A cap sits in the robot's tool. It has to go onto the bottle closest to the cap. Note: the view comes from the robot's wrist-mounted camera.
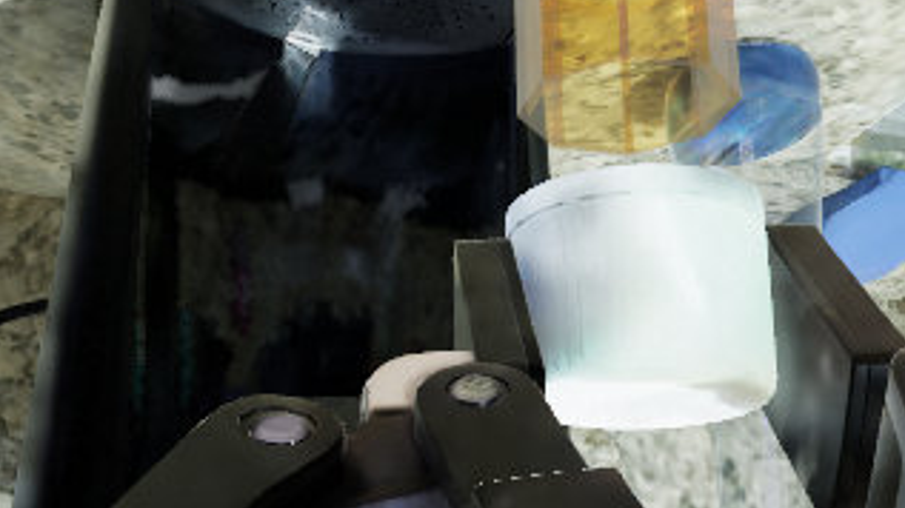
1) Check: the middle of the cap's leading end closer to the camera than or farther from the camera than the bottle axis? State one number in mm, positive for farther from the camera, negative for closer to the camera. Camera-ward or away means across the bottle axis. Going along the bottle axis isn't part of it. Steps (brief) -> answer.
Leading end at (631, 213), bottle at (627, 107)
Gap along the axis ≈ 10.6 mm
Pushed straight on, it lands at (627, 137)
Its miss has a component of 29.4 px farther from the camera
Scale that way ≈ 3.61 px/mm
Offset = 29.4 / 3.61 = 8.1 mm
So: 8.1
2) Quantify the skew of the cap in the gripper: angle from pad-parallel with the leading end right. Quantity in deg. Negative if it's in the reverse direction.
3
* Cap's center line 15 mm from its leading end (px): (635, 327)
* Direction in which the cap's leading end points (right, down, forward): [0.03, -0.95, 0.30]
